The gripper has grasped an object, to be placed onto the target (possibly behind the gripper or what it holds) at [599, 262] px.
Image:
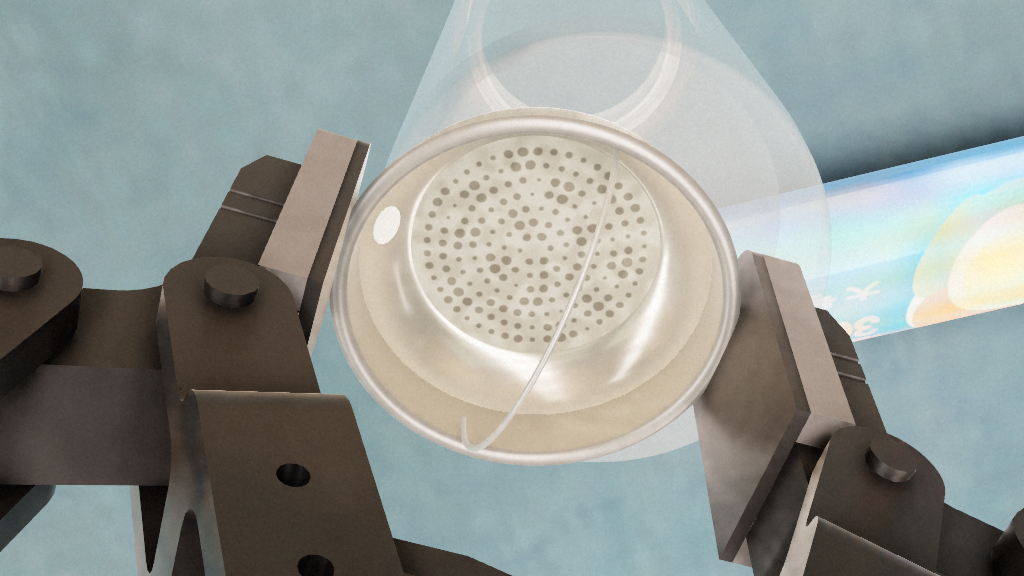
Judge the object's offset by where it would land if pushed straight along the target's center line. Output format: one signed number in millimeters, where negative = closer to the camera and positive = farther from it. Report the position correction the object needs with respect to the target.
6
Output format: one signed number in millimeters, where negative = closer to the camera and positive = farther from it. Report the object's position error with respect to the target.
-6
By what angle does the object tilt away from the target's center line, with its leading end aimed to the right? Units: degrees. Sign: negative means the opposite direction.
1
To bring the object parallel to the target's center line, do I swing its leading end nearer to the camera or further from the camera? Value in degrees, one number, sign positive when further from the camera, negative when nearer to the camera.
9
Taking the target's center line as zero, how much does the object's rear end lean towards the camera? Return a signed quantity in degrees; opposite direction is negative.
-9
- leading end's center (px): (535, 248)
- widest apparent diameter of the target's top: 463 px
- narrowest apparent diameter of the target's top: 429 px
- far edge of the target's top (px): (607, 464)
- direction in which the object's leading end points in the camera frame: [0.03, -0.52, 0.85]
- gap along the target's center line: 8 mm
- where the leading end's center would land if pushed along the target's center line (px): (535, 228)
